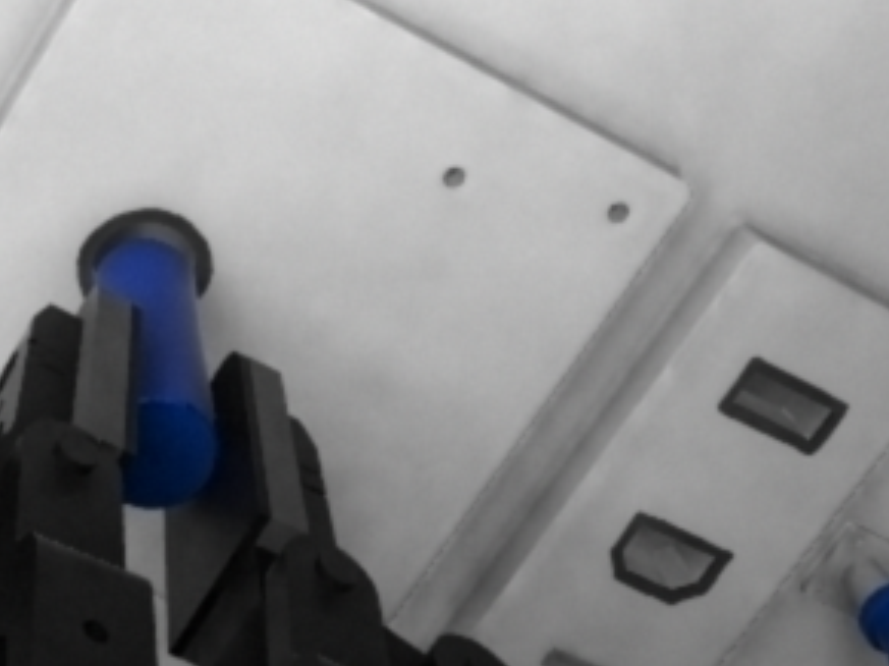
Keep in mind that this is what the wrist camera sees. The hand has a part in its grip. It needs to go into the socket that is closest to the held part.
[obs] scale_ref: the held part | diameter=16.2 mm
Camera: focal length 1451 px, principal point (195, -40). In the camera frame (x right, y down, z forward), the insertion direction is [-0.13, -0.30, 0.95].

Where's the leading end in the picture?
(144, 284)
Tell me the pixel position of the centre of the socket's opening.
(143, 269)
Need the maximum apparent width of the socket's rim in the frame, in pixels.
106 px
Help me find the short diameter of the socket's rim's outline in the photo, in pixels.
93 px
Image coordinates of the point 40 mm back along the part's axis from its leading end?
(153, 417)
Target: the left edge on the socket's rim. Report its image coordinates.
(91, 279)
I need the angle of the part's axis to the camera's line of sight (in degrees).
25.8°
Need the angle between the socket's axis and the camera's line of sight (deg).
29.8°
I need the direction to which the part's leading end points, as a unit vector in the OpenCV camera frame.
[-0.07, -0.23, 0.97]
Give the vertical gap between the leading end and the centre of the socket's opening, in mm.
4 mm
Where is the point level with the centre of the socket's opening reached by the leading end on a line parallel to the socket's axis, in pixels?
(141, 272)
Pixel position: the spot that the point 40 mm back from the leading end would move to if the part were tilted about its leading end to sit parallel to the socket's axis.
(171, 436)
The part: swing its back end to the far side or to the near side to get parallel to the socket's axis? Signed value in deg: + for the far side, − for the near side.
4.7
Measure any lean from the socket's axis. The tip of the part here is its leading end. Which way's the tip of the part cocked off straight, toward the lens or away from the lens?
Away
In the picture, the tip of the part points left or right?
right
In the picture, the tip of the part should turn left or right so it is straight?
left
